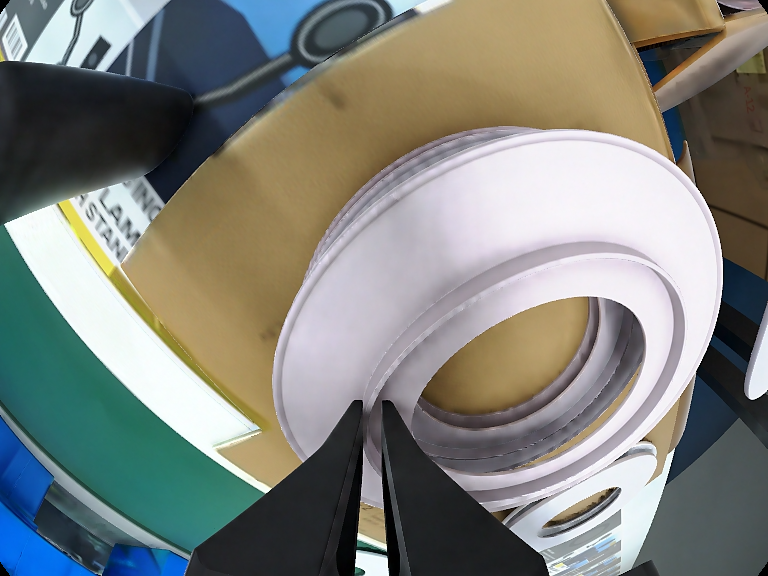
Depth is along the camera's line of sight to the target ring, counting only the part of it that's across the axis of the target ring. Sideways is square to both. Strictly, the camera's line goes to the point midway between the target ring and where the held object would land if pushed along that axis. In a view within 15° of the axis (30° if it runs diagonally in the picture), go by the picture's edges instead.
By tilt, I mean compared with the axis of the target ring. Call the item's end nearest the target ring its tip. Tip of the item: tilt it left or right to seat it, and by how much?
Left by 4.5°

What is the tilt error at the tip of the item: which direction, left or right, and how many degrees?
Right, 4.5°

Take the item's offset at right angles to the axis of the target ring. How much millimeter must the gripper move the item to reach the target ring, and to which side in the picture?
2.0 mm to the right

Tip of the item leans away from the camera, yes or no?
No
